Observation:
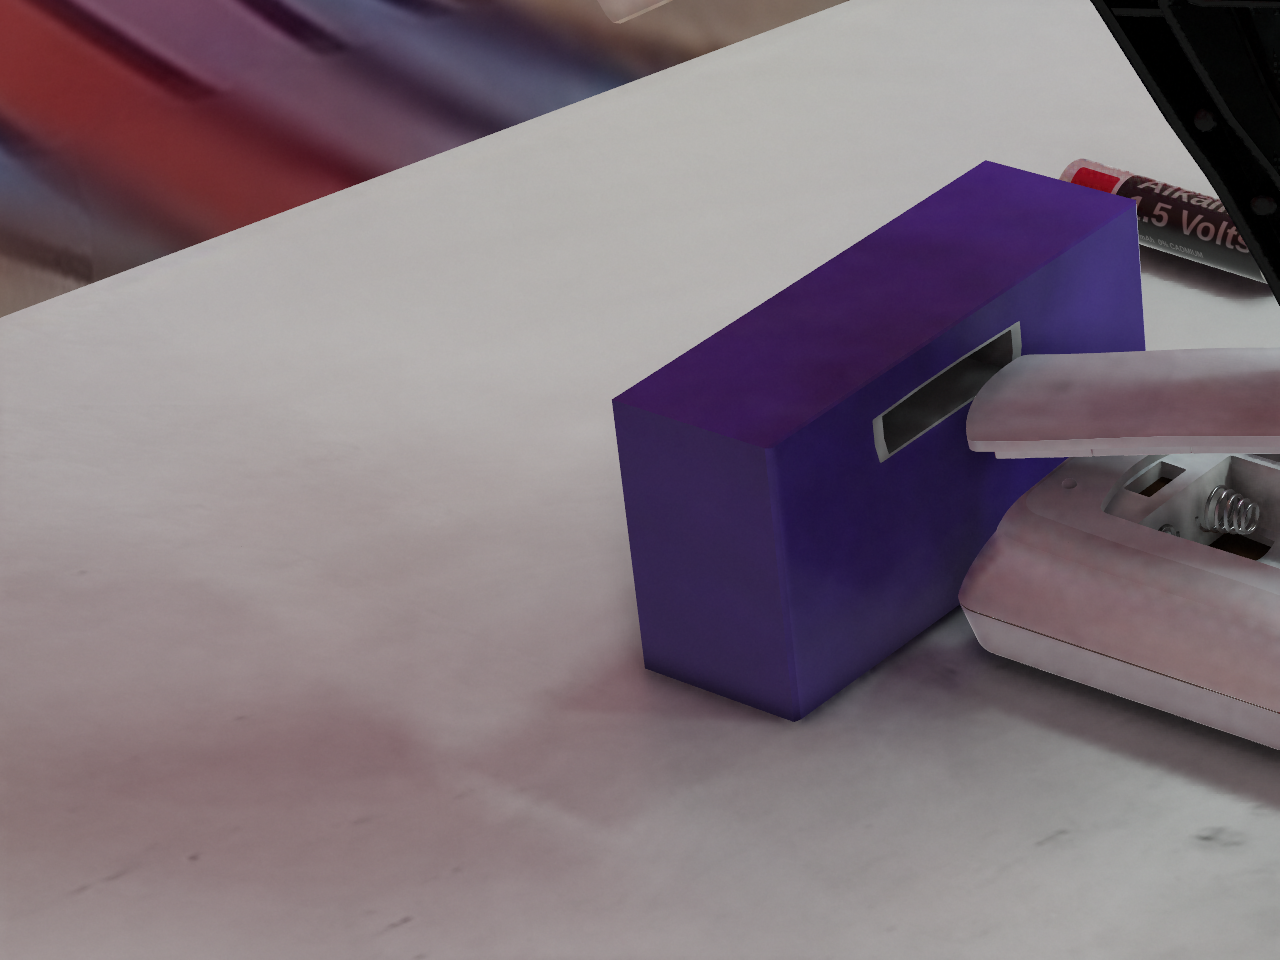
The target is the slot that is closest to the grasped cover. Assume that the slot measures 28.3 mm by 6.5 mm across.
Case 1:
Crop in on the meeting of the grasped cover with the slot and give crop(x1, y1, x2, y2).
crop(740, 200, 1280, 740)
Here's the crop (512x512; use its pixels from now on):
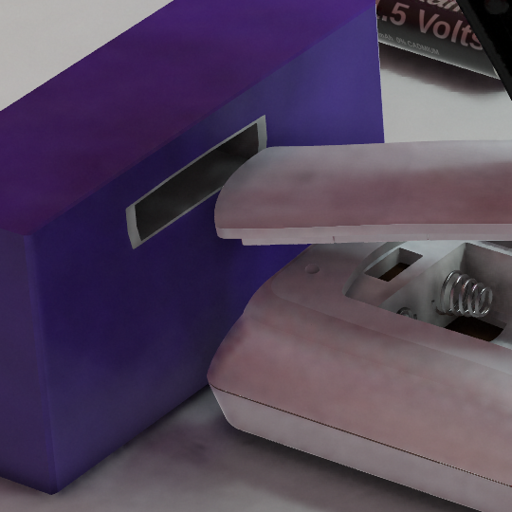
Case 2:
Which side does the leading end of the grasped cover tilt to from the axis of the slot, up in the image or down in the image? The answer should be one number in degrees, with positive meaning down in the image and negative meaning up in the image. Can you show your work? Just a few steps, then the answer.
Leading end at [224, 193]
30 mm back along its center line: [428, 190]
If it were straight, that would be at [397, 245]
The difference has a component of 62.1 px up in the image
At about 7.24 px/mm, that's 62.1 / 7.24 = 8.6 mm
Its tail end leans asin(8.6 / 30) = 17° that way, so its leading end points down in the image
=> 17
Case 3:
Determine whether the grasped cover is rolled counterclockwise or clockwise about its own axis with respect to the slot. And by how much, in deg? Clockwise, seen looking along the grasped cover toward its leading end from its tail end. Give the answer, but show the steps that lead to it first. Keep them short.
Across its leading end, its midline runs from [223, 185] to [226, 201]
Matched to the slot, that would run from [223, 185] to [226, 201]
So it's rolled about 0°
=> 0°
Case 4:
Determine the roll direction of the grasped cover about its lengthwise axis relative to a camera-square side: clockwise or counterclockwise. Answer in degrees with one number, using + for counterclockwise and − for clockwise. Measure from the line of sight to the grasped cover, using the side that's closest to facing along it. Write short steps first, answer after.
Across its leading end, its midline runs from [223, 185] to [226, 201]
Square to the camera, that would run from [224, 184] to [224, 202]
So it's rolled about 27° counterclockwise
=> 27
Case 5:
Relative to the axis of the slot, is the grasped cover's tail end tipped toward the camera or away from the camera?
away
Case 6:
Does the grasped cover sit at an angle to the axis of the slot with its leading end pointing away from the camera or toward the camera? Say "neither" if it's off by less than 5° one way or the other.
toward
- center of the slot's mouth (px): [198, 181]
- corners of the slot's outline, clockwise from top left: [134, 203], [256, 120], [260, 159], [138, 243]
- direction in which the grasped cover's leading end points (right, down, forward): [-0.92, 0.01, 0.40]
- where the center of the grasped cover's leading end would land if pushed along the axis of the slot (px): [196, 185]
